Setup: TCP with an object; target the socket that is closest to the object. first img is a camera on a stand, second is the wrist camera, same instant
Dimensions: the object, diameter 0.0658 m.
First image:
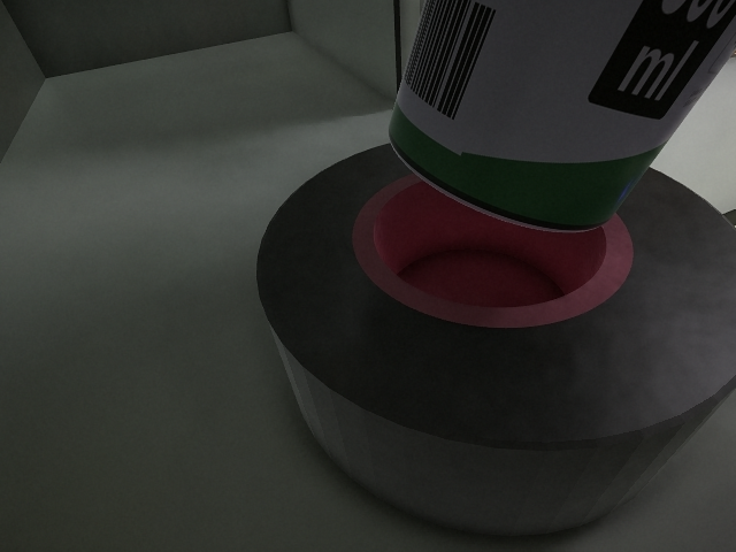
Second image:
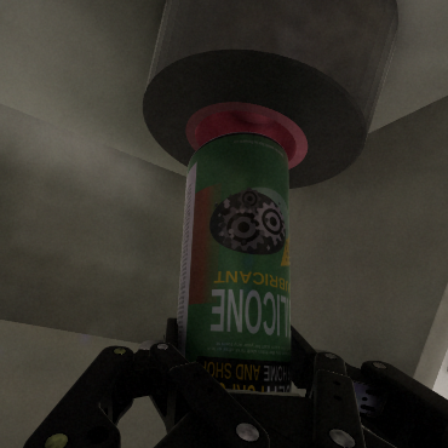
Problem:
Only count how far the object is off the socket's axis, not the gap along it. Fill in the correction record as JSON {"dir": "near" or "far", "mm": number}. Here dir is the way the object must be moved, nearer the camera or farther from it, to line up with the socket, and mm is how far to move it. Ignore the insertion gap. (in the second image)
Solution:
{"dir": "far", "mm": 3.8}
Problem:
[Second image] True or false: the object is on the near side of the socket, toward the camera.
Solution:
True
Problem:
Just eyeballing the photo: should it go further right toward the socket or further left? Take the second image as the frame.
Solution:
It should go further right.
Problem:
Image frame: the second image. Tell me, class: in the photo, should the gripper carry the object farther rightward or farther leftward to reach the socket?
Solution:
It should carry it farther rightward.
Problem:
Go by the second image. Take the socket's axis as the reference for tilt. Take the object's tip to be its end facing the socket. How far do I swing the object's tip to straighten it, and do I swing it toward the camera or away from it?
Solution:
15.3°, toward the camera
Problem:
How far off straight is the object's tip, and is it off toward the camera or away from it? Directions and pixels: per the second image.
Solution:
15.3°, away from the camera
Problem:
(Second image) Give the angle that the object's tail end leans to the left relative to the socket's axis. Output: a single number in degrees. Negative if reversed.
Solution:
-12.0
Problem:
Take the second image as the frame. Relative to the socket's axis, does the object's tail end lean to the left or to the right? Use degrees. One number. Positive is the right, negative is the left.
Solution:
12.0
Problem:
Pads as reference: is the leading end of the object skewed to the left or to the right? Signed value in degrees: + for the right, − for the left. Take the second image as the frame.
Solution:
0.4
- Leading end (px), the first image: [495, 168]
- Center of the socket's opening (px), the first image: [483, 226]
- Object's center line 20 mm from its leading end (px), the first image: [529, 99]
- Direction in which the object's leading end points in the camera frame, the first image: [-0.25, 0.74, 0.63]
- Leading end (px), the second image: [235, 169]
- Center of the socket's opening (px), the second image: [243, 145]
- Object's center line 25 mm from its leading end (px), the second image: [234, 203]
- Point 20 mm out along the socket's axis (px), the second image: [235, 175]
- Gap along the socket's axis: 17.9 mm
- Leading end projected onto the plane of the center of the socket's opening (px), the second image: [243, 142]
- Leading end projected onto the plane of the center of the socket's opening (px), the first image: [488, 220]
